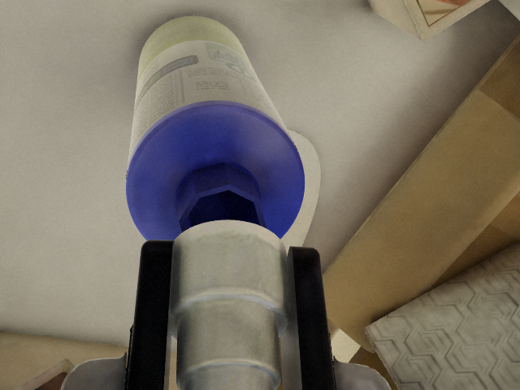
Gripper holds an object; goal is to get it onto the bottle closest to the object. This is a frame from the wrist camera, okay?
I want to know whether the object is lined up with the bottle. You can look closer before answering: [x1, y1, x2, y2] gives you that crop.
[80, 110, 360, 390]
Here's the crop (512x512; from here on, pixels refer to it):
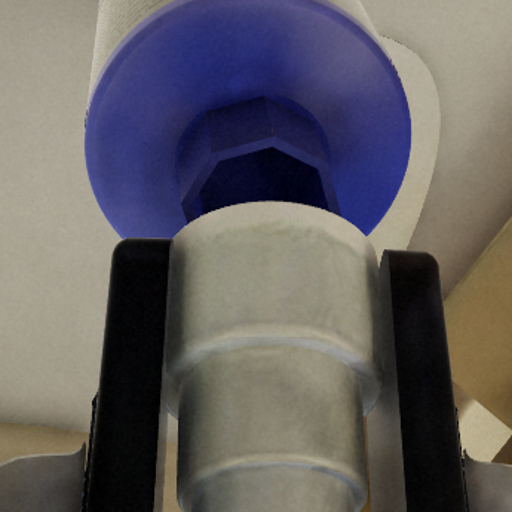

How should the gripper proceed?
Swing the object's rear end 8.7° right and 20.1° closer to the camera, pivoting on its leading end. Then guide it straight on.

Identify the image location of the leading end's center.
(270, 267)

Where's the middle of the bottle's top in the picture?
(261, 209)

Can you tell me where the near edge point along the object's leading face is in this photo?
(250, 200)

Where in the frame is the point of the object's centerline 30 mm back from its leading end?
(269, 491)

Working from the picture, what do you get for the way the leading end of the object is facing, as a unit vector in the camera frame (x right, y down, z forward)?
[-0.03, -0.75, 0.66]

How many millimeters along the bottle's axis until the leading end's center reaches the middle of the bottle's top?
14.0 mm

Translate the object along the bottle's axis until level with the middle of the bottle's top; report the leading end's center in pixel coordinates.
(259, 212)

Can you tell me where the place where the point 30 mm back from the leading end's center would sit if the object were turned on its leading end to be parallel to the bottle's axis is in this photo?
(299, 426)

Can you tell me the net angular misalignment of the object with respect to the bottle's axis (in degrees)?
21.8°
